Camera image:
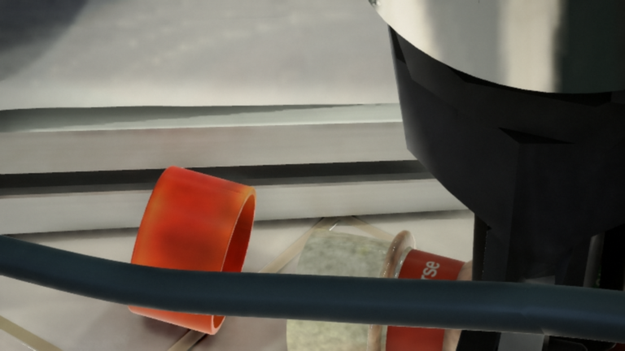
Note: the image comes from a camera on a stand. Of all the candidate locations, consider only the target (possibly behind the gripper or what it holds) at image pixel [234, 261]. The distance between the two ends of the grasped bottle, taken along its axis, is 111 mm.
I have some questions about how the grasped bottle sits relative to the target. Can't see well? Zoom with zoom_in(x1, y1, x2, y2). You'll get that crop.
zoom_in(70, 100, 320, 350)
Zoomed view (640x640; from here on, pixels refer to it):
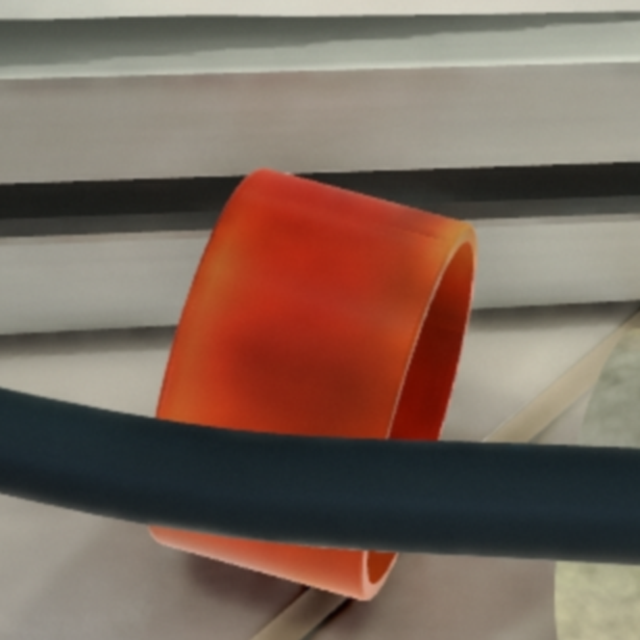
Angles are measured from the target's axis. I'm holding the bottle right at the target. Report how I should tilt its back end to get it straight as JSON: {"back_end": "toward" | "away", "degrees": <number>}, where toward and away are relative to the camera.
{"back_end": "away", "degrees": 9}
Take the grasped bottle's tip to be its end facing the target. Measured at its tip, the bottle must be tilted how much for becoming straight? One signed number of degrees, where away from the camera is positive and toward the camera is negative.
-9°
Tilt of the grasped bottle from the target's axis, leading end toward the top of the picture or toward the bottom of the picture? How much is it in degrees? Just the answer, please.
5° down
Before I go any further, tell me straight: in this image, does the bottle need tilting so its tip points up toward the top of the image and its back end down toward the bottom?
Yes
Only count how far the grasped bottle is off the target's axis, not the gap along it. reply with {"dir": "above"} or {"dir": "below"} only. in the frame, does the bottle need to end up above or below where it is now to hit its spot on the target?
{"dir": "above"}
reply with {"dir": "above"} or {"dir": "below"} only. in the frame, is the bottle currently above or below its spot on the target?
{"dir": "below"}
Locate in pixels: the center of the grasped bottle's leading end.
(608, 500)
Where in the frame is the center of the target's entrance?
(420, 412)
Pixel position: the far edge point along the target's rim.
(443, 419)
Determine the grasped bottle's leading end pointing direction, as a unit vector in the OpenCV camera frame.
[-0.95, -0.16, 0.25]
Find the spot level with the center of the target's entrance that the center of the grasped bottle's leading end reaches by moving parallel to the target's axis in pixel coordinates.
(409, 445)
